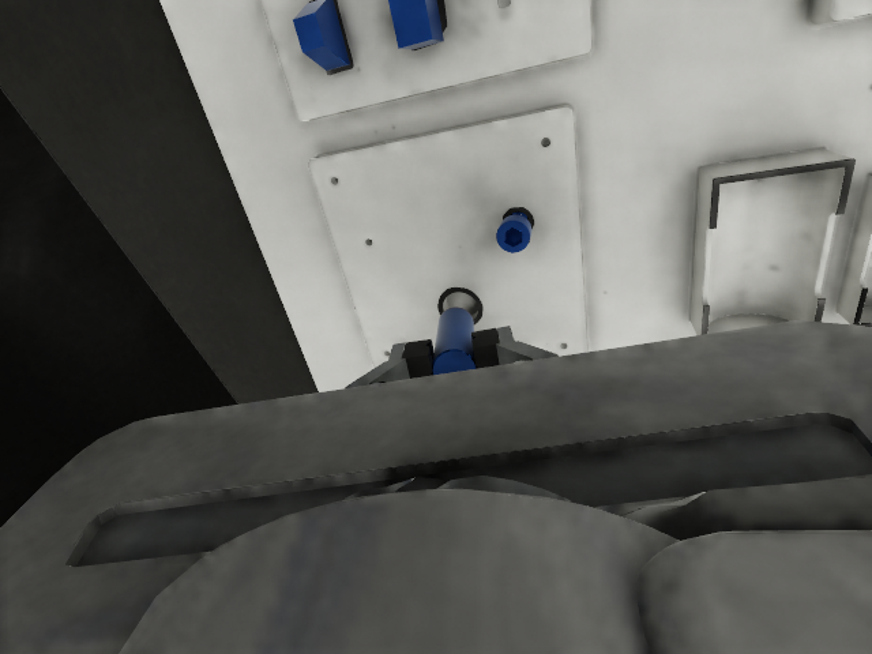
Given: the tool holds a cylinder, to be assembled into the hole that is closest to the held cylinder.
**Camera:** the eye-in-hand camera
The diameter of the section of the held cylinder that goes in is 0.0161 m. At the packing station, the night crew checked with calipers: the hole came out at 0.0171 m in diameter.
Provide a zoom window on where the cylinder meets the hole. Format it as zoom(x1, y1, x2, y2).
zoom(380, 270, 530, 420)
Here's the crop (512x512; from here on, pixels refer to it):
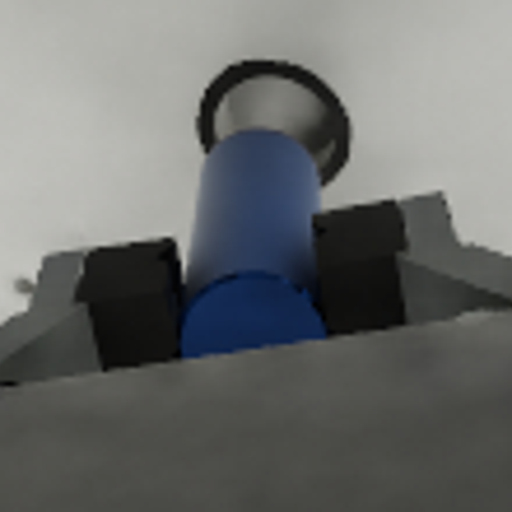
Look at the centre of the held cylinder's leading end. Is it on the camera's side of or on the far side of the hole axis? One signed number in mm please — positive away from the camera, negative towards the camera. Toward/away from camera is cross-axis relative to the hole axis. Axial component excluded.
2.1
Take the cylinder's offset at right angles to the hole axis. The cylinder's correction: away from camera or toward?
Toward the camera.
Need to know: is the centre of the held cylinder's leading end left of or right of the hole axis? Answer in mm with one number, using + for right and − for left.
0.9
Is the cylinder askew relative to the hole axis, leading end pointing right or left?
Left
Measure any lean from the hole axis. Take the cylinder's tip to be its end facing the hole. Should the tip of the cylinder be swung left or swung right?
It should be swung right.
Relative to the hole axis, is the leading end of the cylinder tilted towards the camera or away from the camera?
Away
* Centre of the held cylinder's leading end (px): [259, 183]
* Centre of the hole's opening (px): [274, 132]
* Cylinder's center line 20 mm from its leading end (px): [256, 236]
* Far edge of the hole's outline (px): [253, 180]
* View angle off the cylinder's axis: 19 deg
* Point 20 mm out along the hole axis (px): [242, 204]
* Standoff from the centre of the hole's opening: 10.6 mm
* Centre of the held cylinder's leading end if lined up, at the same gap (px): [257, 169]
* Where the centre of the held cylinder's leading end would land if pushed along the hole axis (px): [275, 146]
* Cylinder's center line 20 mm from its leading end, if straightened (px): [224, 263]
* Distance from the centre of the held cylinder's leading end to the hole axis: 2.3 mm
